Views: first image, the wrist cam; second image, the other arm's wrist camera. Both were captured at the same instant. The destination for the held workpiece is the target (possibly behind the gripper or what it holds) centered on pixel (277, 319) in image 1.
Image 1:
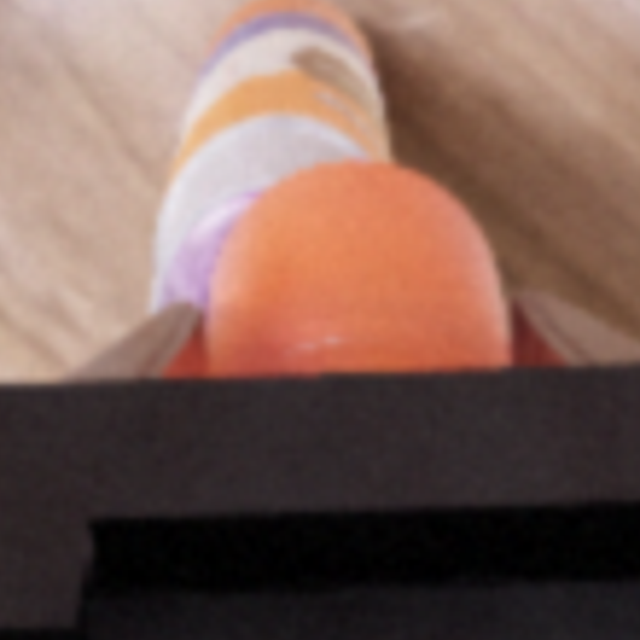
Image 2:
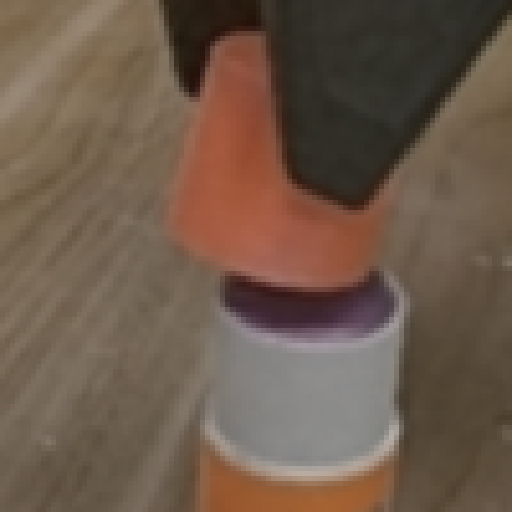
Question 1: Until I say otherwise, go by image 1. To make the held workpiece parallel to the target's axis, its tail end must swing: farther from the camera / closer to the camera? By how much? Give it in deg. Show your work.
Leading end at (354, 304)
10 mm back along its center line: (357, 374)
If it were straight, that would be at (357, 346)
The difference has a component of 28.6 px farther from the camera
At about 12.92 px/mm, that's 28.6 / 12.92 = 2.2 mm
Its tail end leans asin(2.2 / 10) = 13° that way, so its leading end points closer to the camera
So: closer, 13°
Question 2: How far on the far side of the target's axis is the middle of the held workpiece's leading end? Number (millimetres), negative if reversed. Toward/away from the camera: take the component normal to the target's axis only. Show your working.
Image 1: leading end at (354, 304), target at (277, 319)
Image 2: leading end at (269, 242), target at (311, 295)
Let g be the gap along the axis, d the offset away from image 1's camera, and s the offset to the right in image 1
s ≈ 7.3 mm
In image 1 it looks -1.4 mm out along the axis: 0.32 g + 0.95 d - 0.06 s = -1.4
In image 2 it looks 6.5 mm out along the axis: 0.87 g + 0.26 d + 0.43 s = 6.5
Solving: g = 4.6 mm, d = -2.6 mm
So: -2.6
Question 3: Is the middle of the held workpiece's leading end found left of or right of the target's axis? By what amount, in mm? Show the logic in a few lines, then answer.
Leading end at (354, 304), target at (277, 319)
Gap along the axis ≈ 4.7 mm
Pushed straight on, it lands at (353, 287)
Its miss has a component of 76.1 px right
Scale that way ≈ 10.47 px/mm
Offset = 76.1 / 10.47 = 7.3 mm
So: right, 7.3 mm
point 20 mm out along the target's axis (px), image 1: (273, 408)
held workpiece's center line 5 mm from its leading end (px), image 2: (278, 207)
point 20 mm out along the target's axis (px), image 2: (321, 152)
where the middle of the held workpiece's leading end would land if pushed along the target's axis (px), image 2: (267, 273)
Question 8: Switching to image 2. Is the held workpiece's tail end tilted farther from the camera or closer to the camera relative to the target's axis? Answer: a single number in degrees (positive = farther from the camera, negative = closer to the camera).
+6
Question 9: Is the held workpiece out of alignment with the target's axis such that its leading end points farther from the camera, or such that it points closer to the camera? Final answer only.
closer
